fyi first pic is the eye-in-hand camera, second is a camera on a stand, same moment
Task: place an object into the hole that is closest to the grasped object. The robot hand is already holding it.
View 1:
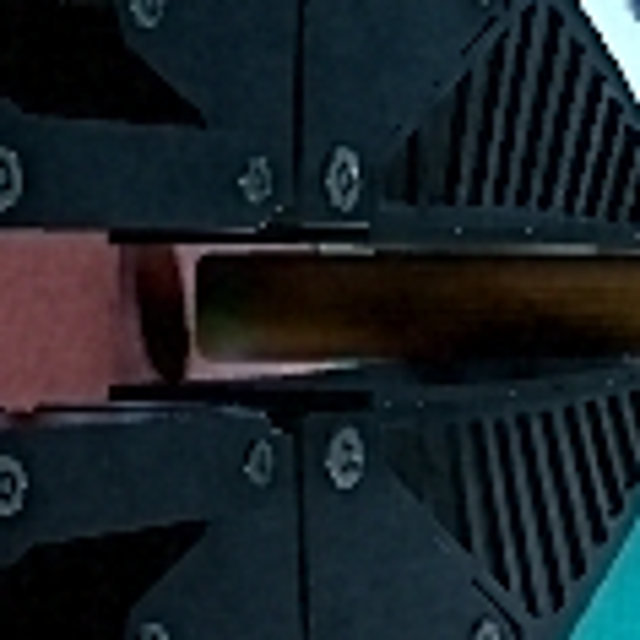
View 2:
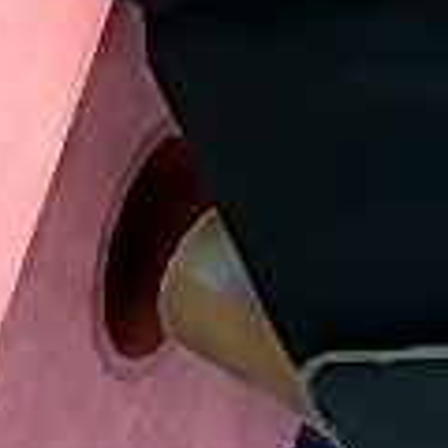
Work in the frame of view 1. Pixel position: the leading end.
x=194, y=307
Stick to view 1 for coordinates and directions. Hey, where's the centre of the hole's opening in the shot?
x=162, y=304
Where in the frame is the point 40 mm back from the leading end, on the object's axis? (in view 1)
x=581, y=306
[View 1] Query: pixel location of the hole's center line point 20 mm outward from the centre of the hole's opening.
x=350, y=277
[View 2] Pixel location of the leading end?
x=199, y=262
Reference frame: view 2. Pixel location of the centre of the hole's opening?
x=162, y=246
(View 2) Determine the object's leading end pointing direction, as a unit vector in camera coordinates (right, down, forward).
[-0.74, -0.40, 0.55]
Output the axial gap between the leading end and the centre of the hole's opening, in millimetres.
3 mm
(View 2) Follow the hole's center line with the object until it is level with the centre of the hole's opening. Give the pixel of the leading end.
x=156, y=251
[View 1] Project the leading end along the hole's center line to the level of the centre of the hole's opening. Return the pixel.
x=164, y=312
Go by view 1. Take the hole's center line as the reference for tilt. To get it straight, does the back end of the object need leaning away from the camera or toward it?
Toward the camera
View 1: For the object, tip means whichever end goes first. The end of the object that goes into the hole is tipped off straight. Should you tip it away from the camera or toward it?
away
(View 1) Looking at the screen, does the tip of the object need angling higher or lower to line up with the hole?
Lower
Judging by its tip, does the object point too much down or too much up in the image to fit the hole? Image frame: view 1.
up
